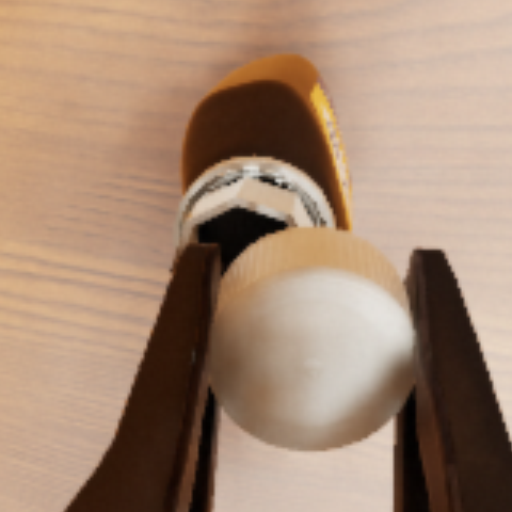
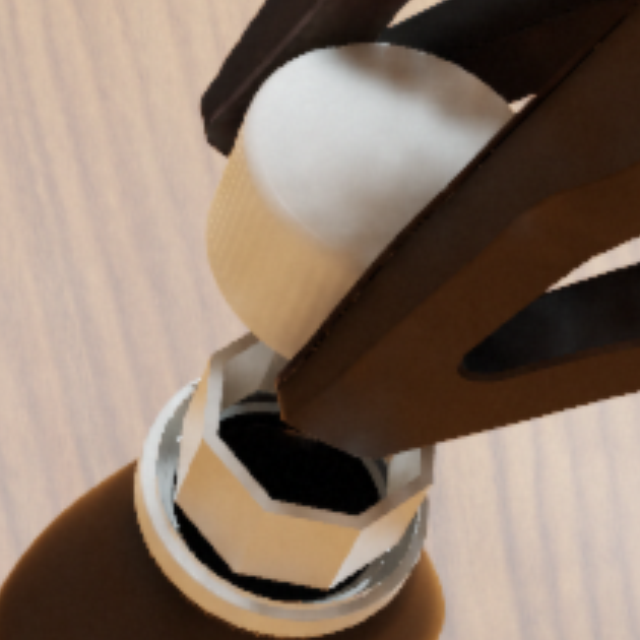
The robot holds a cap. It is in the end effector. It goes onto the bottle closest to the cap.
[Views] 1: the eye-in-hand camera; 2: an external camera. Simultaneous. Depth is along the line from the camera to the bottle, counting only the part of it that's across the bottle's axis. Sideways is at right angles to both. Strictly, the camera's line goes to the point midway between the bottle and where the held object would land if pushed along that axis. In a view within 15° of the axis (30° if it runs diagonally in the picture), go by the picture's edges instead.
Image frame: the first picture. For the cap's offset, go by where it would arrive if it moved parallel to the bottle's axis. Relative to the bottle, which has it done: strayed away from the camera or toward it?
away
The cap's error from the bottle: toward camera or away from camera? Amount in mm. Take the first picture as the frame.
Away from camera, 1.3 mm.
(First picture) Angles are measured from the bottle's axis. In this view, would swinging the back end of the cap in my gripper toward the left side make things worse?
No
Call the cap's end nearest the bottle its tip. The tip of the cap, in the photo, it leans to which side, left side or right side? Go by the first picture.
left
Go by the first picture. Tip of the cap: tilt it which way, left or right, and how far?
3.5° to the right
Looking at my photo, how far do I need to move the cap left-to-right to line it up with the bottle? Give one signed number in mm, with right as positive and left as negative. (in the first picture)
-12.3 mm
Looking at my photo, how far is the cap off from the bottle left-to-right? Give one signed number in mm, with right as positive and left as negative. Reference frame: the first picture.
+12.3 mm
